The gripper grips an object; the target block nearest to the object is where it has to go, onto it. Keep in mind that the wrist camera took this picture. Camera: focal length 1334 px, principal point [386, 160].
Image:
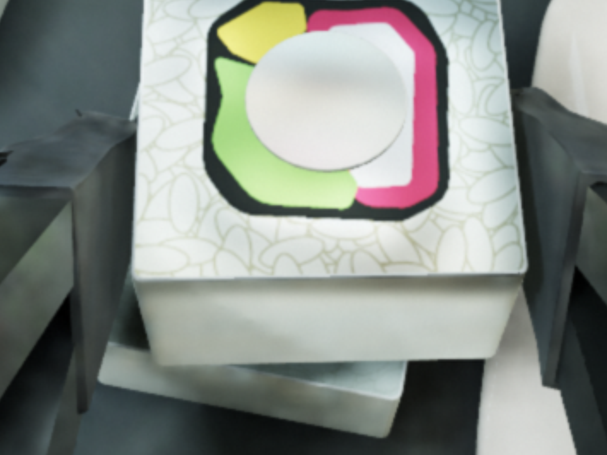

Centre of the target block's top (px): [268, 215]
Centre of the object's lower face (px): [322, 206]
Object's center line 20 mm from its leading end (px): [326, 117]
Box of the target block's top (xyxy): [64, 45, 455, 401]
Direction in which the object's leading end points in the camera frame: [-0.06, 0.48, 0.88]
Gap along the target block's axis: 3.5 mm
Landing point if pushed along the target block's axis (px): [321, 217]
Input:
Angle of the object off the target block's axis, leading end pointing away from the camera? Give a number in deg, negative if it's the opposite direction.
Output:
-6
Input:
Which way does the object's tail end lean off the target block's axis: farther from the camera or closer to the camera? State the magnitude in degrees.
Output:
Farther, 6°
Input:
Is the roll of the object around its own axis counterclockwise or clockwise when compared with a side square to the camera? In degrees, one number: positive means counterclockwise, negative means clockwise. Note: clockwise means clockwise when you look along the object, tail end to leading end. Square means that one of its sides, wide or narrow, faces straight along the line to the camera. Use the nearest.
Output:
+3
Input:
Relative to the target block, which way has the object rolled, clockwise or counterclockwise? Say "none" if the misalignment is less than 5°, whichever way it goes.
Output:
Counterclockwise
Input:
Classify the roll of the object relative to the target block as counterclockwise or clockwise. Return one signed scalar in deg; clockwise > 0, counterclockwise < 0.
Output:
-13
